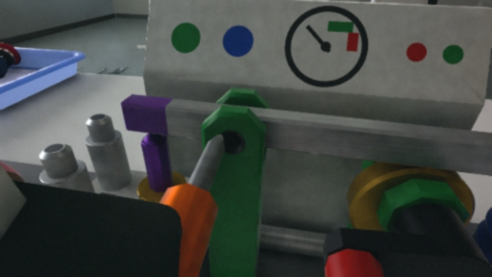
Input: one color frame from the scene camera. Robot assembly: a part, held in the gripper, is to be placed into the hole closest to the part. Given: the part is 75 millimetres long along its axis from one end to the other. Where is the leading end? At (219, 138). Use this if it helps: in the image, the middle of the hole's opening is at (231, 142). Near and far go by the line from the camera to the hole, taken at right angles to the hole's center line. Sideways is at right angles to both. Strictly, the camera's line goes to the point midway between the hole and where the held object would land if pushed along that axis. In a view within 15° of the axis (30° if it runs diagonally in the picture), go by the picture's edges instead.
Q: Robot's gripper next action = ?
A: Move the part 5 mm right and 4 mm away from the camera. Then slide it straight in.

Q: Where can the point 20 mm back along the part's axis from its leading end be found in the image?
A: (204, 172)

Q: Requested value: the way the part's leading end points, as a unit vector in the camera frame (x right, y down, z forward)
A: [0.13, -0.49, 0.86]

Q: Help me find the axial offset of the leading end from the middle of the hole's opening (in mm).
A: 6 mm

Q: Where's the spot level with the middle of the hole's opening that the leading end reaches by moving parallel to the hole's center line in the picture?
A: (224, 129)
